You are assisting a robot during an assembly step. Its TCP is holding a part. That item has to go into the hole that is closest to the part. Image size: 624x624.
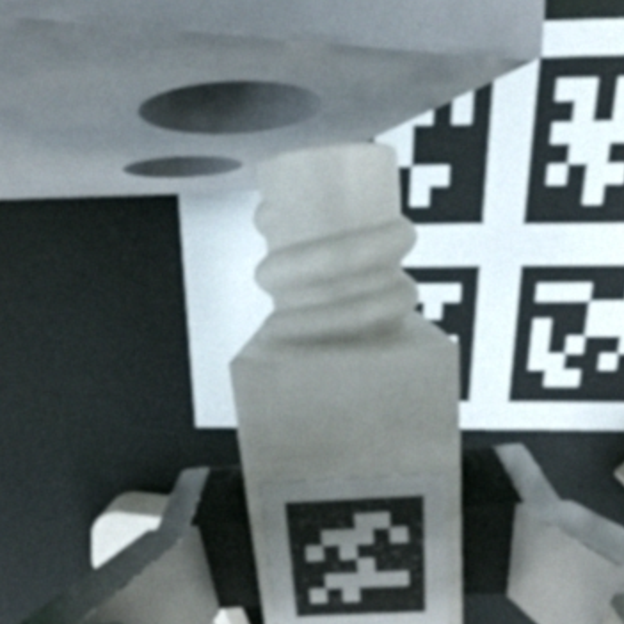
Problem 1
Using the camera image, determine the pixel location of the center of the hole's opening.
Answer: (232, 112)

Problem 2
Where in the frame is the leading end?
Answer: (326, 156)

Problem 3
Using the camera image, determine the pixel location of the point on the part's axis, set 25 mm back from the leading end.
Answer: (339, 329)

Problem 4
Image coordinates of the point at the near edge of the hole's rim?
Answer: (220, 81)

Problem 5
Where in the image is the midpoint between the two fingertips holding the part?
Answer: (351, 487)

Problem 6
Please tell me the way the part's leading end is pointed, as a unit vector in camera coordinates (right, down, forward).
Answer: [-0.09, -0.96, -0.27]

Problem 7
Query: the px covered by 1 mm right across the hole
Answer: 6.8

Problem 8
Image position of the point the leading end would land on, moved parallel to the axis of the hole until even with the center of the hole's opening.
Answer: (322, 96)

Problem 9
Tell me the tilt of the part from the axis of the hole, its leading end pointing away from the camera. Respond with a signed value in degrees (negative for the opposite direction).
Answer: -1

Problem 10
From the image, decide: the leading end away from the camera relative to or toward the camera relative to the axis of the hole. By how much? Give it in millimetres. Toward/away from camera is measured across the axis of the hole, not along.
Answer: toward, 4.3 mm

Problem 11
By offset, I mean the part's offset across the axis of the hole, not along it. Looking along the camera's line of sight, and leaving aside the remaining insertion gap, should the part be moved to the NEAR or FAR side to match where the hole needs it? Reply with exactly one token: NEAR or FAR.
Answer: FAR

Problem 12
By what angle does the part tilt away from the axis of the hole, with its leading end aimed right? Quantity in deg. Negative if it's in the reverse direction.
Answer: -1

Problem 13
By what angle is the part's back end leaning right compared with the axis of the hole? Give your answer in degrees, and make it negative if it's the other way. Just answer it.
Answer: 1
